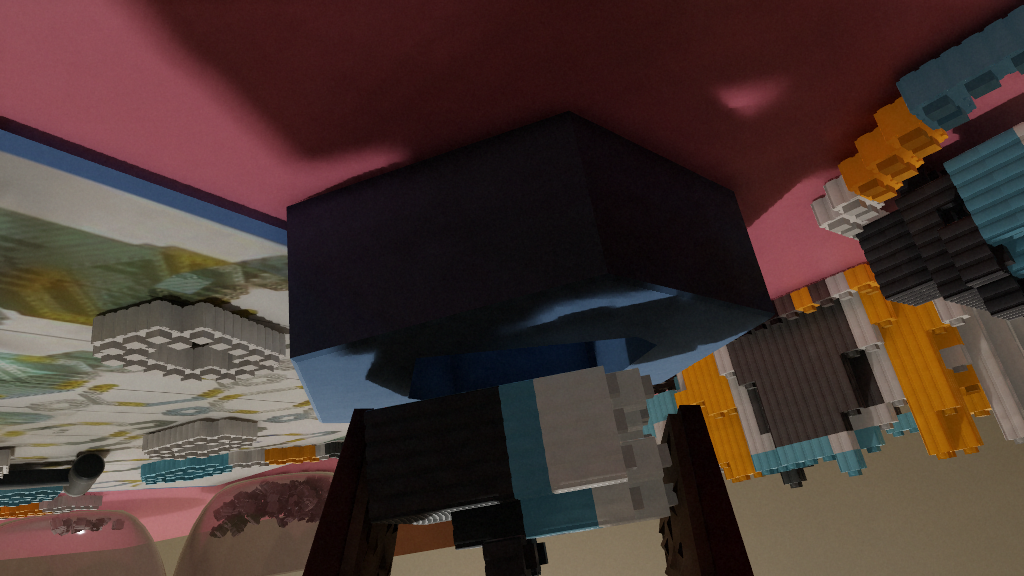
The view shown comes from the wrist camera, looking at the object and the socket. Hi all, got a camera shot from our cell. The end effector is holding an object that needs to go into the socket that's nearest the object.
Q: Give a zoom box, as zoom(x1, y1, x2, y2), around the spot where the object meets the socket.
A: zoom(150, 46, 680, 576)
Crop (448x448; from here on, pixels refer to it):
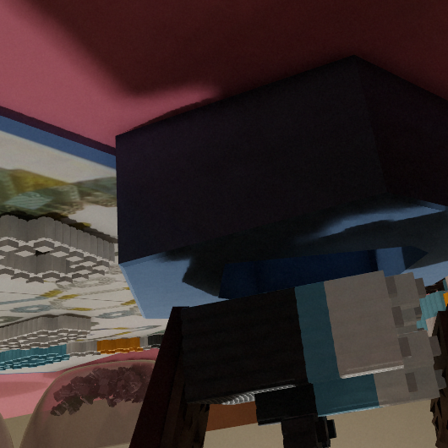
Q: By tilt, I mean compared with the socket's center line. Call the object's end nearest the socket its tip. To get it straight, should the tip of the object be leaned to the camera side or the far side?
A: Lean it 1.7° to the camera side.
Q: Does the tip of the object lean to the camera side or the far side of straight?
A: It leans to the far side, by 1.7°.
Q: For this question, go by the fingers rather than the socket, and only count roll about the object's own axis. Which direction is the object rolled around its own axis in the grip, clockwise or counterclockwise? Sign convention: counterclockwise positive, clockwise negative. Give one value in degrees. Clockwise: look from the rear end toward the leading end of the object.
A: 7.3
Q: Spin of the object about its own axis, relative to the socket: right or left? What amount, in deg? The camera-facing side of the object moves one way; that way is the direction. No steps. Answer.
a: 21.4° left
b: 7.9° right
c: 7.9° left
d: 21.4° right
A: a
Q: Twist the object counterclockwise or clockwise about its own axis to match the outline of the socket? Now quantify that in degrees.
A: Clockwise, 21.4°
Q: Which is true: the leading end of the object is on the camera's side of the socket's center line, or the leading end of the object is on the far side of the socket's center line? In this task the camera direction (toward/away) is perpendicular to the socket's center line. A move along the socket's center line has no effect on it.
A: Camera's side
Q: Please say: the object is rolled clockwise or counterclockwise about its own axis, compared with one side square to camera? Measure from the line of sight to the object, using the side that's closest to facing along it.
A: Counterclockwise
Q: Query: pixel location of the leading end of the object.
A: (314, 304)
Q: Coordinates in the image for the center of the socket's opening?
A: (318, 278)
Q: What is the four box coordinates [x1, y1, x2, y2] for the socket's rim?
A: [218, 246, 425, 301]
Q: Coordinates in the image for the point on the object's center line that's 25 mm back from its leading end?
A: (333, 424)
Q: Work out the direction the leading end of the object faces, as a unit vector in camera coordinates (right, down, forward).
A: [-0.15, -0.91, 0.39]
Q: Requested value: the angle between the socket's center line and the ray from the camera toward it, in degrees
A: 76.9°
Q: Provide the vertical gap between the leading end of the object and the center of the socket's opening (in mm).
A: 7.8 mm
